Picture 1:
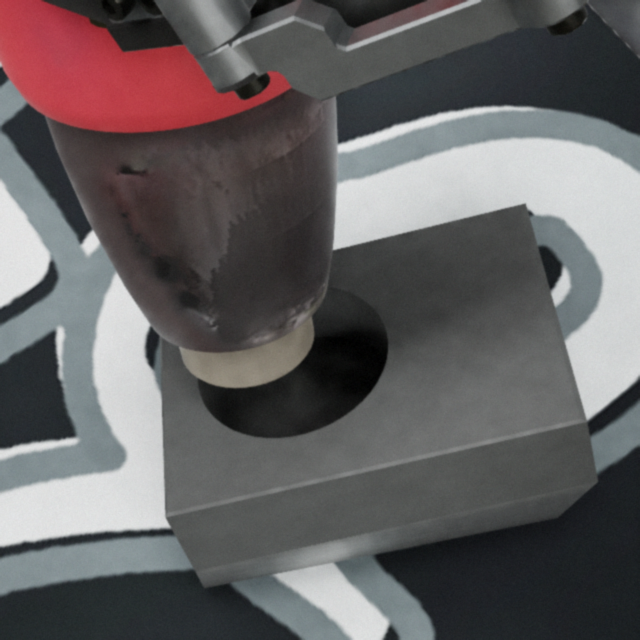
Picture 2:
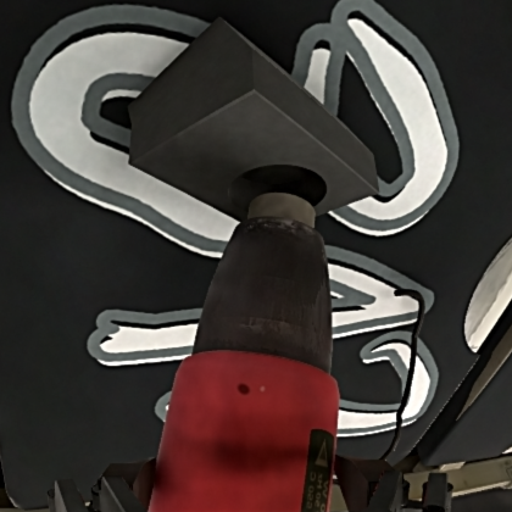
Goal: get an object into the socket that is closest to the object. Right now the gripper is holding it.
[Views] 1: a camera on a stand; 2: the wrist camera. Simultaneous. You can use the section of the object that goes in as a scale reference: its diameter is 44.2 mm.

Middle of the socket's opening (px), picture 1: (291, 358)
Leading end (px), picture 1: (248, 344)
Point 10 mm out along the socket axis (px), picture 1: (281, 331)
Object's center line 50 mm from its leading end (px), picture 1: (208, 171)
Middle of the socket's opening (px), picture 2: (277, 192)
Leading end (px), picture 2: (282, 209)
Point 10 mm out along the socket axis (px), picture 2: (278, 210)
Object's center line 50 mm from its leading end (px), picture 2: (269, 305)
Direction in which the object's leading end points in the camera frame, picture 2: [0.16, -0.95, 0.27]
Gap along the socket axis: 4 mm
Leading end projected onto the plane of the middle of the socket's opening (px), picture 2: (282, 202)
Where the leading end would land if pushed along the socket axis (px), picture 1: (252, 354)
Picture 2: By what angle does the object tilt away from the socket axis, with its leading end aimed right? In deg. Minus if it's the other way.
10
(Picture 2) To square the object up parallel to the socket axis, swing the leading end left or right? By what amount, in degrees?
Left, 10°
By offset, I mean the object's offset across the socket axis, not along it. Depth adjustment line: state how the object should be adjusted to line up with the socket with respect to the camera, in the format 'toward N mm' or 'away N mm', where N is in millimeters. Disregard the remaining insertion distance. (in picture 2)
toward 10 mm
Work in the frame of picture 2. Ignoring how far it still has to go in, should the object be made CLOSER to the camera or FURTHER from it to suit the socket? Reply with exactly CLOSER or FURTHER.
CLOSER
